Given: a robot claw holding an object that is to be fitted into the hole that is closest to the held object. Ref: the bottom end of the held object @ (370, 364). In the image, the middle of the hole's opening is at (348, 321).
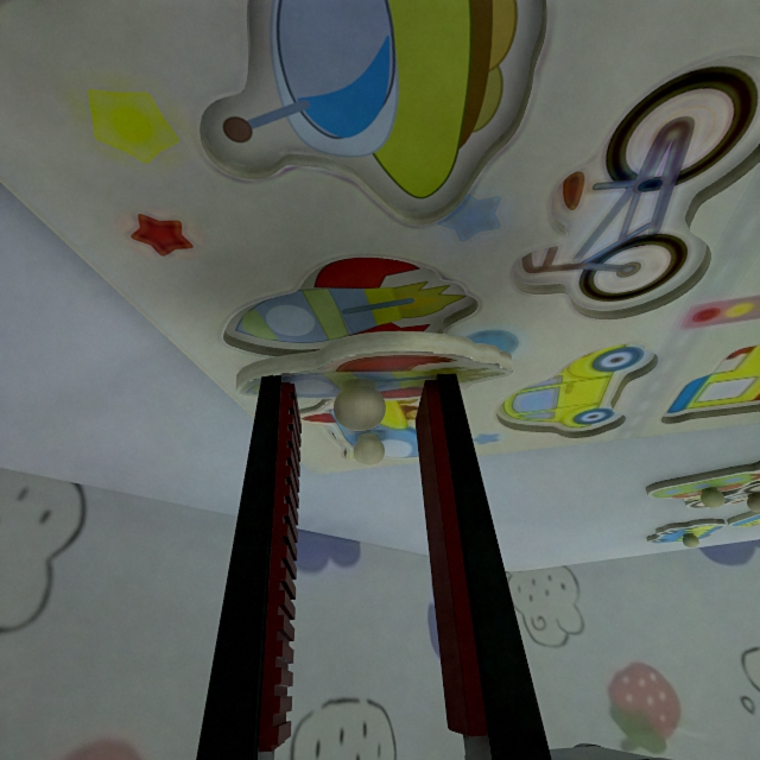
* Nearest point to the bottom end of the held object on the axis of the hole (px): (349, 373)
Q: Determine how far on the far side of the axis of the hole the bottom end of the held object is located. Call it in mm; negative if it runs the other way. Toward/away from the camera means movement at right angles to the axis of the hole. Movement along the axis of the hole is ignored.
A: -4.1
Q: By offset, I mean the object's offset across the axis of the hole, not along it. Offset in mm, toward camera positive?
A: 4.1 mm
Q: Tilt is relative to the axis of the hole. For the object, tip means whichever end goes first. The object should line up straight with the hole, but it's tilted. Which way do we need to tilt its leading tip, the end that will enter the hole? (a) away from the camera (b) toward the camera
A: a
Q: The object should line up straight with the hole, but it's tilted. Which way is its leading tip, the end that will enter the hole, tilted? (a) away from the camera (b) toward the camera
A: b
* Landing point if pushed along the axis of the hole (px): (368, 311)
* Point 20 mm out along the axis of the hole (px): (349, 384)
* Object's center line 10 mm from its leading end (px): (371, 403)
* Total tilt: 14 deg
